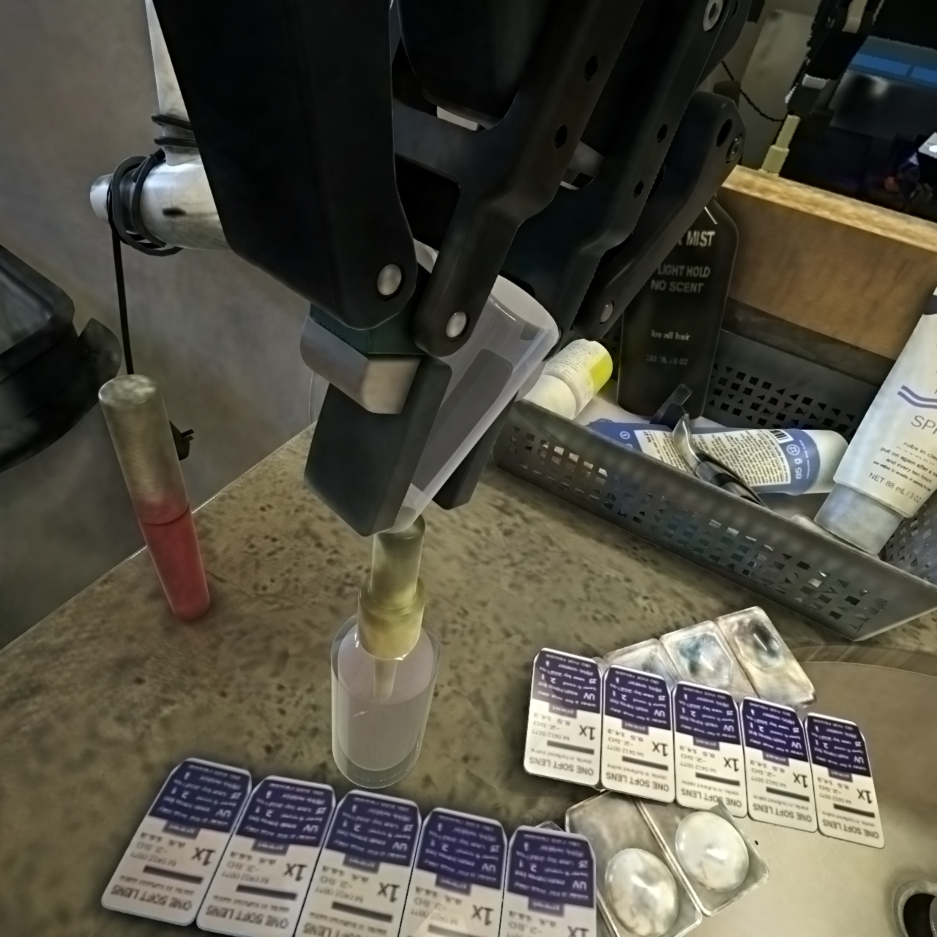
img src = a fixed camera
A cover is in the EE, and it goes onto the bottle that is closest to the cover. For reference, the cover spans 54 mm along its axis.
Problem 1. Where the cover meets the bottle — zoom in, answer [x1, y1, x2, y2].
[260, 340, 510, 590]
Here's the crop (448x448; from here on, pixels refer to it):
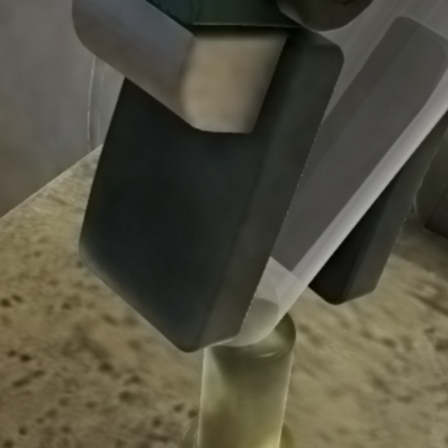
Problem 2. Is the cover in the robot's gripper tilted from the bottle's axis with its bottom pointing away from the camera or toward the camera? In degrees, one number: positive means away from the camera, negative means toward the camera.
-5
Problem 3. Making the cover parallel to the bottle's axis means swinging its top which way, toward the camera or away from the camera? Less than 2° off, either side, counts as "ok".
Toward
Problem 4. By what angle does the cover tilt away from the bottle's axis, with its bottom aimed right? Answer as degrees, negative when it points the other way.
-25
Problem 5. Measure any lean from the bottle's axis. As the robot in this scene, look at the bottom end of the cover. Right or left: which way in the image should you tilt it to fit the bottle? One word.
right
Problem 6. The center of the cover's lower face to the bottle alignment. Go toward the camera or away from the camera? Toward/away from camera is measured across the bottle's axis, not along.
Away
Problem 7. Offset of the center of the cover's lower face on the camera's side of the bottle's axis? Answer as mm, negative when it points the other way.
0.8
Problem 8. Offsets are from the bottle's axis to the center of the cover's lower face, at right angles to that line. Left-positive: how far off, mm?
6.3 mm
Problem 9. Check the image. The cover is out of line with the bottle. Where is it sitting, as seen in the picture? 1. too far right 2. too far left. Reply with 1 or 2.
2
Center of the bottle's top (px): (252, 326)
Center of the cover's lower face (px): (205, 279)
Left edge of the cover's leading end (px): (126, 246)
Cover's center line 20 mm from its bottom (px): (285, 166)
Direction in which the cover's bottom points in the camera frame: [-0.54, 0.68, 0.50]
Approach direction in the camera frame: [-0.13, 0.72, 0.68]
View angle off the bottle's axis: 41°
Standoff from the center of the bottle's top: 9.2 mm
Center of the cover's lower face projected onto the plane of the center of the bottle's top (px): (203, 328)
